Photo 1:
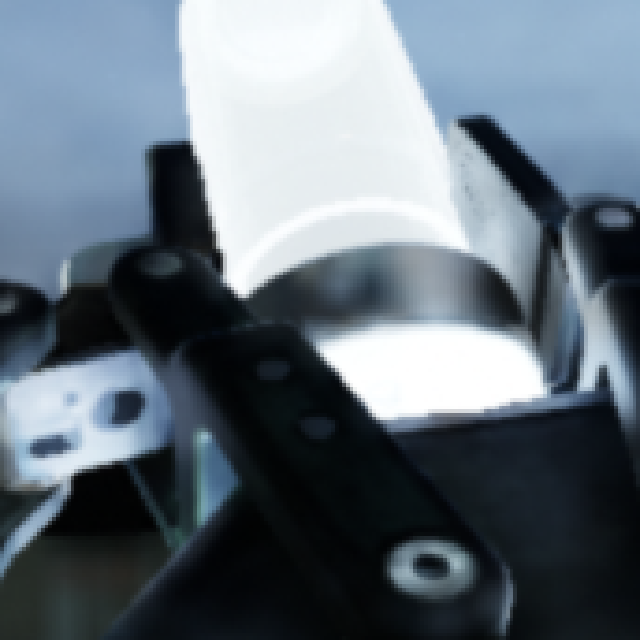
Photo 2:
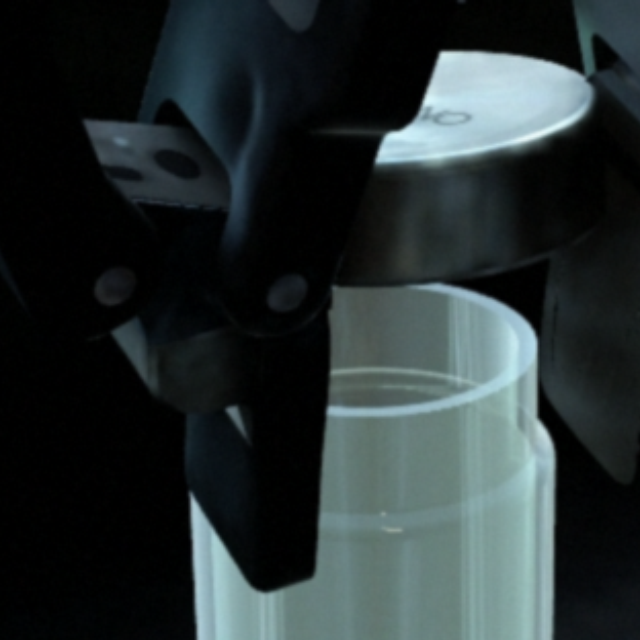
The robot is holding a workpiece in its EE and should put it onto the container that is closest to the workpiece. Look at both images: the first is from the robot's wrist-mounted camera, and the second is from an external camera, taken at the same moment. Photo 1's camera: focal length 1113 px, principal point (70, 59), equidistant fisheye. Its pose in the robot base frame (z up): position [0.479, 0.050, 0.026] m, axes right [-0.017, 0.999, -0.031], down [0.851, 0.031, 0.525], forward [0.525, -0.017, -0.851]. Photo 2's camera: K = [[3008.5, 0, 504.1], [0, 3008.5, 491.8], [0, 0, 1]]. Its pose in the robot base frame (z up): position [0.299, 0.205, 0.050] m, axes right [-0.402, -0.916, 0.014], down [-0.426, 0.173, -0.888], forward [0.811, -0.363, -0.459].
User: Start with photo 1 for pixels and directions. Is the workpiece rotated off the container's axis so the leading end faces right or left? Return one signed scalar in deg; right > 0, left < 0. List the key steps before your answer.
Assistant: Leading end at (362, 351)
10 mm back along its center line: (376, 411)
If it were straight, that would be at (375, 407)
The difference has a component of 0.8 px right
At about 7.74 px/mm, that's 0.8 / 7.74 = 0.1 mm
Its rear end leans asin(0.1 / 10) = 1° that way, so its leading end points left
=> -1
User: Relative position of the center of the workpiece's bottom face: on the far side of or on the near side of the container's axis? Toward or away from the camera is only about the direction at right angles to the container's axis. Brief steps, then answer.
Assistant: Photo 1: leading end at (362, 351), container at (351, 297)
Photo 2: leading end at (409, 221), container at (370, 342)
Let g be the gap along the axis, d the offset away from photo 1's camera, and s the offset to the right in photo 1
s ≈ -0.2 mm
In photo 1 it looks 7.5 mm out along the axis: 0.71 g + 0.7 d = 7.5
In photo 2 it looks 4.3 mm across the axis (right is positive): -0.65 d - 0.76 s = 4.3
Solving: g = 16.9 mm, d = -6.4 mm
=> Near side
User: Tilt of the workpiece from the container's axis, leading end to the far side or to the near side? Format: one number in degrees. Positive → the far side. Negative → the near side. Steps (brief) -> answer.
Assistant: If it were straight, the workpiece would be seen about 48° from end-on
It's seen about 54° from end-on
Its rear end leans 54 - 48 = 6° to the far side, so its leading end points to the near side
=> -6
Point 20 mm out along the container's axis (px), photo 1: (374, 397)
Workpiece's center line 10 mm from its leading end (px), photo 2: (401, 134)
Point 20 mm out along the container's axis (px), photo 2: (369, 179)
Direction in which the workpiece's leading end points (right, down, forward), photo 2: [0.06, 0.92, 0.40]
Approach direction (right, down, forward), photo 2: [-0.01, 0.89, 0.46]
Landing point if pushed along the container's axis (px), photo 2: (409, 360)
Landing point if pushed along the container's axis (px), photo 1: (343, 267)
